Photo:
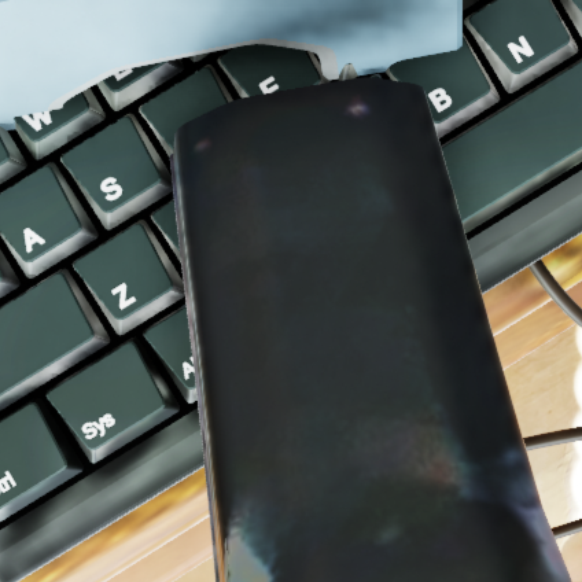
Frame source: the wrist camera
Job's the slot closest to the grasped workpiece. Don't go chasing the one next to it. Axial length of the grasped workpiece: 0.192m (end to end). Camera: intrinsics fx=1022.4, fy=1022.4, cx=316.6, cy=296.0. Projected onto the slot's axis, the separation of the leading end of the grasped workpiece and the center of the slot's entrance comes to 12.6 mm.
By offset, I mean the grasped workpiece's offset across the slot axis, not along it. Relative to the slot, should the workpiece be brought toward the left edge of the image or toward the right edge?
It should be brought toward the left edge.

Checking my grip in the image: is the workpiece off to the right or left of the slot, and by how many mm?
Right, 20 mm

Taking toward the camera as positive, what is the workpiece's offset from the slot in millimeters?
6 mm

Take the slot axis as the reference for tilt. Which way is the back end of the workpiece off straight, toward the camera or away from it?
Toward the camera, by 4°.

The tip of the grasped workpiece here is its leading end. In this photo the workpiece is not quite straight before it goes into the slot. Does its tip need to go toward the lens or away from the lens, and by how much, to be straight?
Toward the lens, 4°

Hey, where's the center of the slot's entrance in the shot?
(184, 90)

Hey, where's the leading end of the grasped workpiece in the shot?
(292, 106)

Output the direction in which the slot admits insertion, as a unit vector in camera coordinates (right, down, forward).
[-0.15, -0.86, 0.48]

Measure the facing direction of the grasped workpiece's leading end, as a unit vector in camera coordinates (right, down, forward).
[-0.14, -0.83, 0.54]

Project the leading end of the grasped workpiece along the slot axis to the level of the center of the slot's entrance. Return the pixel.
(283, 56)
